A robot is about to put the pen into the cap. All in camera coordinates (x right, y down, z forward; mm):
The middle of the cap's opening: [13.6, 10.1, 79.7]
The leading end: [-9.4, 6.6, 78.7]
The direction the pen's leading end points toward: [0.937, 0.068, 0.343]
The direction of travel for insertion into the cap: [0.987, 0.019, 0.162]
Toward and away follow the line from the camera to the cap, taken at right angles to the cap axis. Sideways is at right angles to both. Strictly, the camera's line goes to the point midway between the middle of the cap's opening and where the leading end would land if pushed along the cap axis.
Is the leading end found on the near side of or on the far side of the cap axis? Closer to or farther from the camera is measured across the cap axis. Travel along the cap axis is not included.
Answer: far side
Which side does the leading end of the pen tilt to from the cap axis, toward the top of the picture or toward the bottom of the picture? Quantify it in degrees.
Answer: 2° down
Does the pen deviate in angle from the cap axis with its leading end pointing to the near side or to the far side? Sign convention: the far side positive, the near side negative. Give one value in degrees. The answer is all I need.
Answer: 11
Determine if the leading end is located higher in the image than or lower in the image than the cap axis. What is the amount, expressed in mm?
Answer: 3.3 mm higher
